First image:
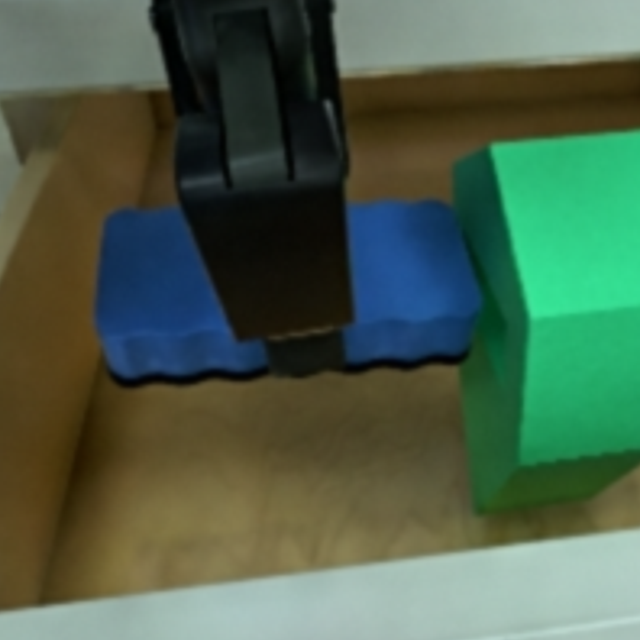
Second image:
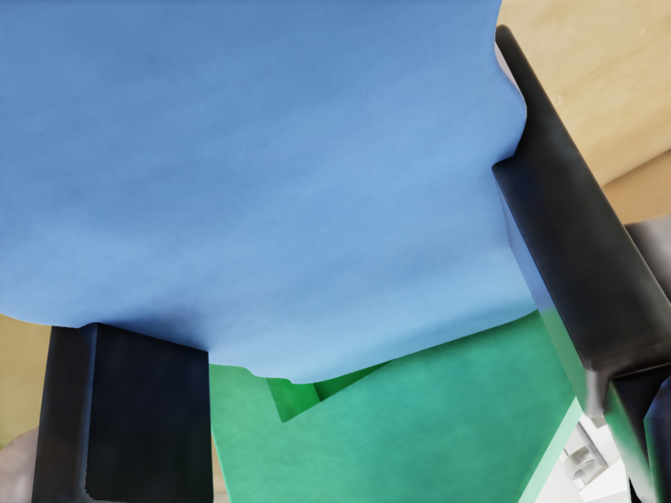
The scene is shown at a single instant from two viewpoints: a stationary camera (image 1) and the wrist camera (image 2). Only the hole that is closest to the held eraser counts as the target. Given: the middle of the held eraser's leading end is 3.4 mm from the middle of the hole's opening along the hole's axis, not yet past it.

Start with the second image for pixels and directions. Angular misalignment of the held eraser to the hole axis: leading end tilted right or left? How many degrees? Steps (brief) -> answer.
Leading end at (403, 303)
50 mm back along its center line: (307, 213)
If it were straight, that would be at (302, 186)
The difference has a component of 4.9 px right
At about 6.84 px/mm, that's 4.9 / 6.84 = 0.7 mm
Its rear end leans asin(0.7 / 50) = 1° that way, so its leading end points left
Answer: 1 deg left

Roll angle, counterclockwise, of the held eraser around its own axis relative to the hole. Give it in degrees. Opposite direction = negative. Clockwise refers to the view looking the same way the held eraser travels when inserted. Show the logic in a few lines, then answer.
Across its leading end, its midline runs from (311, 334) to (505, 268)
Matched to the hole, that would run from (317, 354) to (494, 248)
So it's rolled about 12° clockwise
Answer: -12

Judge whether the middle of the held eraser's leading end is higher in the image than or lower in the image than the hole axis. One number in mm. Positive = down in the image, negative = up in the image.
-1.4

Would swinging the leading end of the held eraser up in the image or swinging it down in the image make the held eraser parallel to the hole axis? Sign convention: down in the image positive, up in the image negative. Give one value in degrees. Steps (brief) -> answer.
Leading end at (403, 303)
50 mm back along its center line: (307, 213)
If it were straight, that would be at (302, 186)
The difference has a component of 27.5 px down in the image
At about 6.32 px/mm, that's 27.5 / 6.32 = 4.4 mm
Its rear end leans asin(4.4 / 50) = 5° that way, so its leading end points up in the image
Answer: 5

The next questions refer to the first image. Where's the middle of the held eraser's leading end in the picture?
(463, 278)

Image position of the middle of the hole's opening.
(481, 303)

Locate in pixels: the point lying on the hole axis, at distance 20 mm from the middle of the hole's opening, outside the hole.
(417, 310)

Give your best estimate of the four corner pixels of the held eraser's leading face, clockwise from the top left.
(454, 204), (486, 305), (474, 355), (444, 255)

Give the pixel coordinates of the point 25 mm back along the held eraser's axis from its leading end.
(385, 282)

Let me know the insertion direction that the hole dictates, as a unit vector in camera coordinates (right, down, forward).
[0.98, -0.12, 0.14]

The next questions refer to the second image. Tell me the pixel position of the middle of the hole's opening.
(363, 319)

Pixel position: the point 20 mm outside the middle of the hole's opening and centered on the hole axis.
(328, 289)

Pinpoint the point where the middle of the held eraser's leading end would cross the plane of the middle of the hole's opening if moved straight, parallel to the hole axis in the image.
(407, 307)

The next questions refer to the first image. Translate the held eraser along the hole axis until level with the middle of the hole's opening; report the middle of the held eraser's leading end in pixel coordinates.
(474, 277)

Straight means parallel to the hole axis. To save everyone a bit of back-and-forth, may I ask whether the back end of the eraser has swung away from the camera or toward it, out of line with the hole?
Toward
